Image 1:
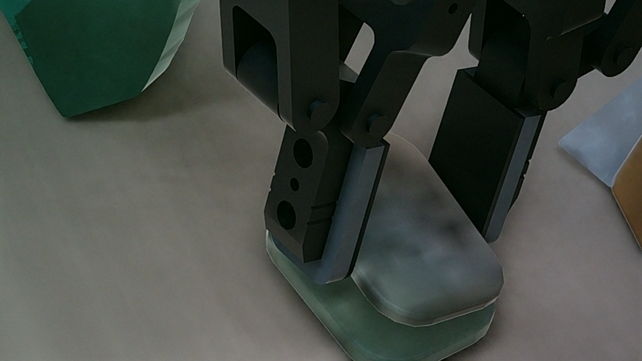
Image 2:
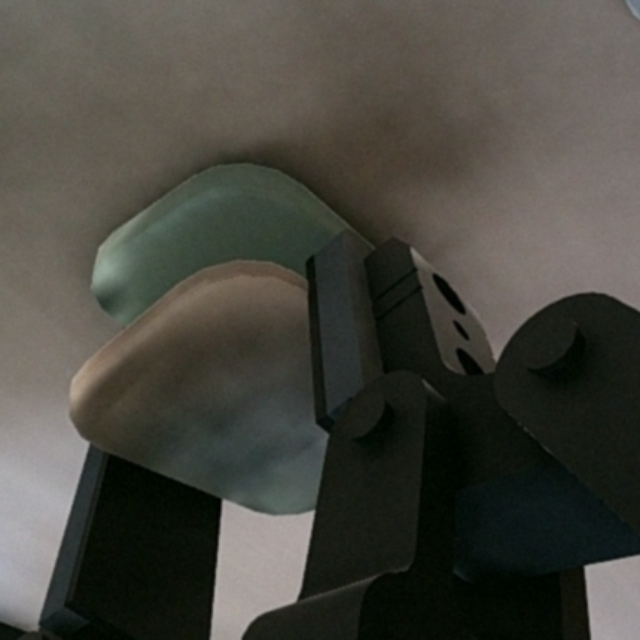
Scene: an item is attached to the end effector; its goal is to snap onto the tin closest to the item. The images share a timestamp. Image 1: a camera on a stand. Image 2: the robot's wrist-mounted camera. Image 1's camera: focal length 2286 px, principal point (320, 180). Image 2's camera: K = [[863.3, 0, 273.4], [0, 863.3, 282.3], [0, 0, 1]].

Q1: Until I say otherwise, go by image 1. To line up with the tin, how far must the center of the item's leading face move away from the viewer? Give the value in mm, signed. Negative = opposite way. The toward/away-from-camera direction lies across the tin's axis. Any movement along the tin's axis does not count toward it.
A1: +0.7
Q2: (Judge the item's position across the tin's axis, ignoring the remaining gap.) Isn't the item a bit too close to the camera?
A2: Yes
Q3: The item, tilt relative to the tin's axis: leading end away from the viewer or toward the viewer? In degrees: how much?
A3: toward, 5.8°
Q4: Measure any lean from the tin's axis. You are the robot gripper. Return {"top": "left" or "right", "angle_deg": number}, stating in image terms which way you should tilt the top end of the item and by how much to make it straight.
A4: {"top": "left", "angle_deg": 14.1}
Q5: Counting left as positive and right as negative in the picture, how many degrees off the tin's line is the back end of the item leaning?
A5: -14.1°
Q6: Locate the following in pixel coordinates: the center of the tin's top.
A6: (382, 263)
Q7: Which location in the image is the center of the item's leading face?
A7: (392, 229)
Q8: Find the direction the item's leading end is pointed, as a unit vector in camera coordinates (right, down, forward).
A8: [-0.40, 0.65, 0.64]
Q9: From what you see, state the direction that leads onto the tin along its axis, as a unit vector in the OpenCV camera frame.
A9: [-0.15, 0.67, 0.73]
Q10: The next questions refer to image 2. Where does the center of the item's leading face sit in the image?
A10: (267, 395)
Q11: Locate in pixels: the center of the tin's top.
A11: (272, 324)
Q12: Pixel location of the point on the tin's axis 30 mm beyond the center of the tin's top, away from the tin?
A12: (259, 498)
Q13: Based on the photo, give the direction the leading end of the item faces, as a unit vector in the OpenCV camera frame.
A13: [-0.19, -0.67, 0.72]
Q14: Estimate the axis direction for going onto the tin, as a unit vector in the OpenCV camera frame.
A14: [0.06, -0.74, 0.66]
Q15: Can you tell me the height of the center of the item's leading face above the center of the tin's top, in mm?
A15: 13.0 mm
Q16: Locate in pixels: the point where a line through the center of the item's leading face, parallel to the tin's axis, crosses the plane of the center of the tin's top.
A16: (273, 326)
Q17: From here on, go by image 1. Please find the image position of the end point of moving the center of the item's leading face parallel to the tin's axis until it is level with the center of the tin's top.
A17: (382, 266)
